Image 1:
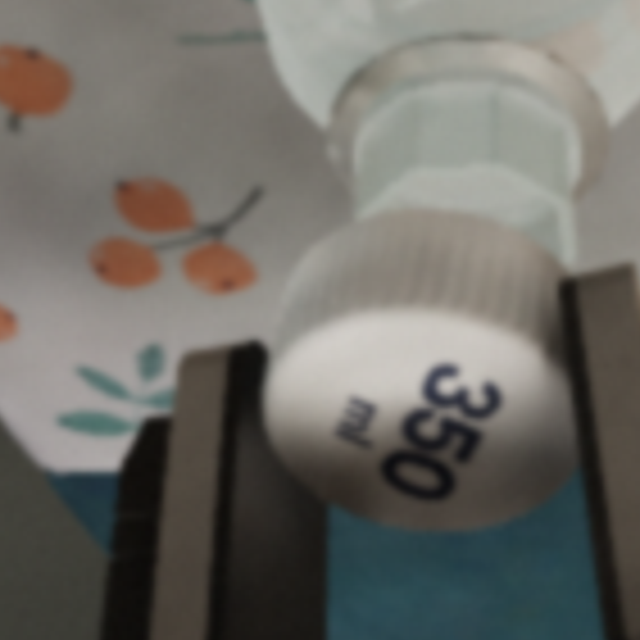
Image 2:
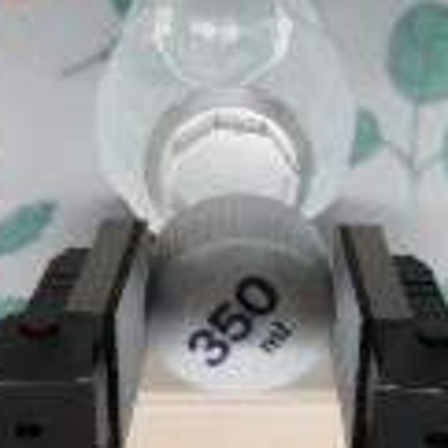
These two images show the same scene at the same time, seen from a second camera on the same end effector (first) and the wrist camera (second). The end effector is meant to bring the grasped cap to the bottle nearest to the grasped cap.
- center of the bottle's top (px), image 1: [467, 238]
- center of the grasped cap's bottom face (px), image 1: [435, 326]
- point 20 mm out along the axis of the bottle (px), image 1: [466, 390]
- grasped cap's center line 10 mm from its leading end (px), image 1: [427, 399]
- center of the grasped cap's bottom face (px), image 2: [238, 270]
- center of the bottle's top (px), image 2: [230, 194]
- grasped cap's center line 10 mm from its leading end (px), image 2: [240, 307]
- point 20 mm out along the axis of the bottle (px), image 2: [233, 237]
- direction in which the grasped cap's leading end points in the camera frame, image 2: [-0.04, -0.48, 0.88]
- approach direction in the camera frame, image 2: [-0.03, -0.32, 0.95]
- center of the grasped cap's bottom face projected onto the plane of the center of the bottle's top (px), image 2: [235, 231]
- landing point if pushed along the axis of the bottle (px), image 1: [438, 197]

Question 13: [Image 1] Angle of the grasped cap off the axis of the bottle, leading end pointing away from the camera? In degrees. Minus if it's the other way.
10

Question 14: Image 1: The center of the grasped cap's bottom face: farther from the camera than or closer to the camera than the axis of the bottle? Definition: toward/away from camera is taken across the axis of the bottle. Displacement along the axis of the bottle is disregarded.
closer

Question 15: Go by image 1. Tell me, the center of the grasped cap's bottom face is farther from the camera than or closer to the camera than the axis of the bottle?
closer

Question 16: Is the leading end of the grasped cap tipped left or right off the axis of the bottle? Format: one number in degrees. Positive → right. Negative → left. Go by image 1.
4

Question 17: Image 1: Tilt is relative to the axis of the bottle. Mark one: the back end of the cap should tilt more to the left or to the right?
right

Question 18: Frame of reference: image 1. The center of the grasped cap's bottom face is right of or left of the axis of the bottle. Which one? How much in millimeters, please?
left, 3.0 mm

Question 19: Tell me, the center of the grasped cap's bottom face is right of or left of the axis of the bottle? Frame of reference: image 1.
left

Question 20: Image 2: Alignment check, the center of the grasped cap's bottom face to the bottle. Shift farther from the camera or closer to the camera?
closer

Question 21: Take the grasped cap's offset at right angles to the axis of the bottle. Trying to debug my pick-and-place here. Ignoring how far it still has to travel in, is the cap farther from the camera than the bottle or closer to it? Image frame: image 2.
Farther
